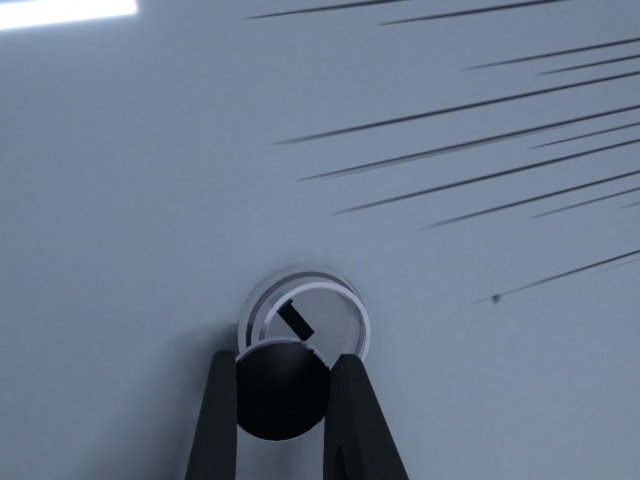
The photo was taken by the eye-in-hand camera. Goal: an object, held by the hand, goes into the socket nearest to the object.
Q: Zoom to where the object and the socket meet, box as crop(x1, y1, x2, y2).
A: crop(40, 90, 430, 480)
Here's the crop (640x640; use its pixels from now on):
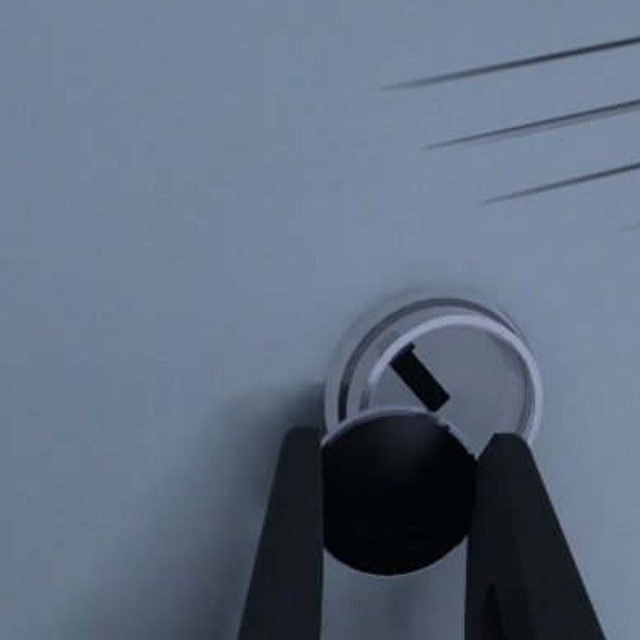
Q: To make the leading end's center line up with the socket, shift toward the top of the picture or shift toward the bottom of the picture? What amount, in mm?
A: 3.0 mm up
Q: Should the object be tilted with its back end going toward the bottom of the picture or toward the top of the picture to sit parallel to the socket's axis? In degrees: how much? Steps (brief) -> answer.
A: Leading end at (390, 484)
10 mm back along its center line: (401, 523)
If it were straight, that would be at (421, 517)
The difference has a component of 4.2 px toward the bottom of the picture
At about 8.94 px/mm, that's 4.2 / 8.94 = 0.5 mm
Its back end leans asin(0.5 / 10) = 3° that way, so its leading end points toward the top of the picture
Final answer: 3° up
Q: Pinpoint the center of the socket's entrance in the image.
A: (453, 411)
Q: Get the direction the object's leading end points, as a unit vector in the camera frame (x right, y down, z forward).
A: [-0.17, -0.21, 0.96]
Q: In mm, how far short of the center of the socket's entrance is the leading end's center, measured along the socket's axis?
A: 13.6 mm
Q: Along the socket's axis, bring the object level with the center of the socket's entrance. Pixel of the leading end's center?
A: (355, 447)
